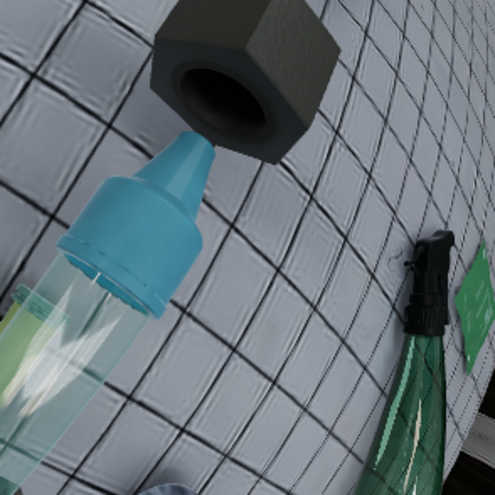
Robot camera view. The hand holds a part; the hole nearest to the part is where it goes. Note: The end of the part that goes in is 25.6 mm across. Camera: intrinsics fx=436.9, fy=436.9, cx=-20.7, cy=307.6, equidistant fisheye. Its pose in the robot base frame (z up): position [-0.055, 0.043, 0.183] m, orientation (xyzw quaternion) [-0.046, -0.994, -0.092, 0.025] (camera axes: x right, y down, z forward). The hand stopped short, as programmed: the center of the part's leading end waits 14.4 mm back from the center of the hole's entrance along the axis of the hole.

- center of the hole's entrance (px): (221,103)
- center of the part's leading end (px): (198,143)
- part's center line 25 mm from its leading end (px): (153,213)
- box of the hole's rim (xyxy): [180, 68, 265, 136]
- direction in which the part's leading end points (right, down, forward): [0.57, -0.81, -0.12]
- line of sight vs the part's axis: 63°
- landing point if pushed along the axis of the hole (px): (220,106)

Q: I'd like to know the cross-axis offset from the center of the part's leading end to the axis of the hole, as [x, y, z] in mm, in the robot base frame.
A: [0.5, -0.4, 1.8]

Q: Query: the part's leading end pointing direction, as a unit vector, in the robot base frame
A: [-0.64, -0.77, 0.00]

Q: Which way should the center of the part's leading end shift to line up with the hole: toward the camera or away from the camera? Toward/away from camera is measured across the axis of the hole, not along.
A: toward

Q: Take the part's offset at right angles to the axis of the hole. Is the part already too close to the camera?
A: No

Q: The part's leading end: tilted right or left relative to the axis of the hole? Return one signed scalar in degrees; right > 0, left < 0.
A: 1
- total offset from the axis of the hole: 1.9 mm
